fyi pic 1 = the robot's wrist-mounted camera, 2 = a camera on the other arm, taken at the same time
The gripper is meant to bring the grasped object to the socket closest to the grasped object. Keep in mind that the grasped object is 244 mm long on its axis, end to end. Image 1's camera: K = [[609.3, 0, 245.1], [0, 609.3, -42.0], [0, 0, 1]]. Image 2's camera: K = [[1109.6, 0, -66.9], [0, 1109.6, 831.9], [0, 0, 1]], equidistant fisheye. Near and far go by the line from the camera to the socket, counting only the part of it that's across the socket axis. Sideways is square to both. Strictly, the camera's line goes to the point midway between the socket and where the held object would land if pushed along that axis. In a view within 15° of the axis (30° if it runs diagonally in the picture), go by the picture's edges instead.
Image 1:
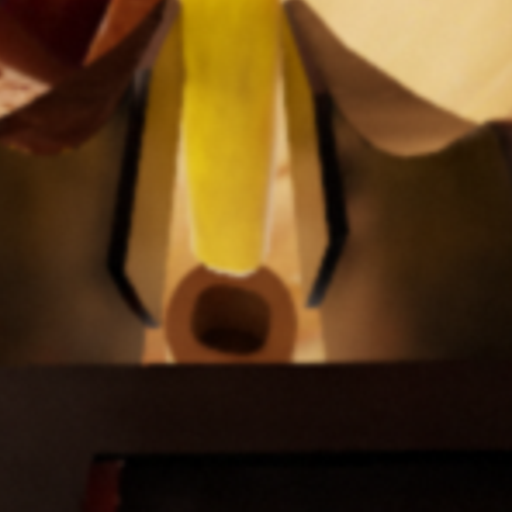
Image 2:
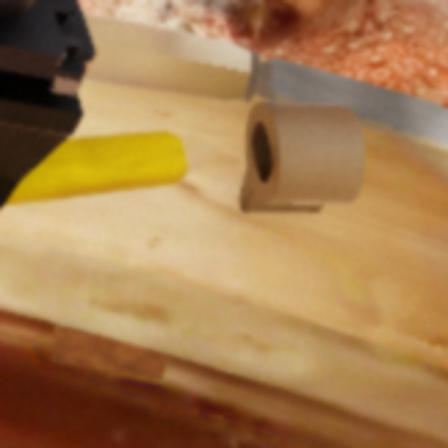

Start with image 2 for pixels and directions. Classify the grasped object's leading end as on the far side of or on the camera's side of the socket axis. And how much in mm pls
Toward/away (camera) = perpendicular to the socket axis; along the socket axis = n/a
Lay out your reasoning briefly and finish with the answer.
Image 2: leading end at (184,156), socket at (262,152)
Image 1: leading end at (230,254), socket at (231,318)
Let g be the gap along the axis, d the offset away from image 2's camera, and s the offset downward in image 2
s ≈ 1.8 mm
In image 2 it looks 31.3 mm out along the axis: 0.95 g + 0.33 d = 31.3
In image 1 it looks -0.2 mm across the axis (right is positive): 0.71 d - 0.71 s = -0.2
Solving: g = 32.4 mm, d = 1.5 mm
Answer: Far side, 1.5 mm
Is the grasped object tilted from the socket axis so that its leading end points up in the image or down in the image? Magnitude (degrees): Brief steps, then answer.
Leading end at (184,156)
50 mm back along its center line: (62,168)
If it were straight, that would be at (62,161)
The difference has a component of 7.0 px down in the image
At about 2.38 px/mm, that's 7.0 / 2.38 = 2.9 mm
Its rear end leans asin(2.9 / 50) = 3° that way, so its leading end points up in the image
Answer: Up, 3°
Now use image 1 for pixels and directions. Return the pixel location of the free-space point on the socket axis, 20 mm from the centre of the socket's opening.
(231,285)
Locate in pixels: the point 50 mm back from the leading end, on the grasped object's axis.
(230,131)
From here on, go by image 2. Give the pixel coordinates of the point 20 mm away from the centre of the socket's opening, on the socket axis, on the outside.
(215,152)
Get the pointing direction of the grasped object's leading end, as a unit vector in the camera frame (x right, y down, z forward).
[0.99, -0.14, -0.10]
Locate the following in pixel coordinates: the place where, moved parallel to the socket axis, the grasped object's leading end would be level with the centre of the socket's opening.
(260,156)
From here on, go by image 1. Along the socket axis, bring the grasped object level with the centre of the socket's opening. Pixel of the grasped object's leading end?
(230,310)
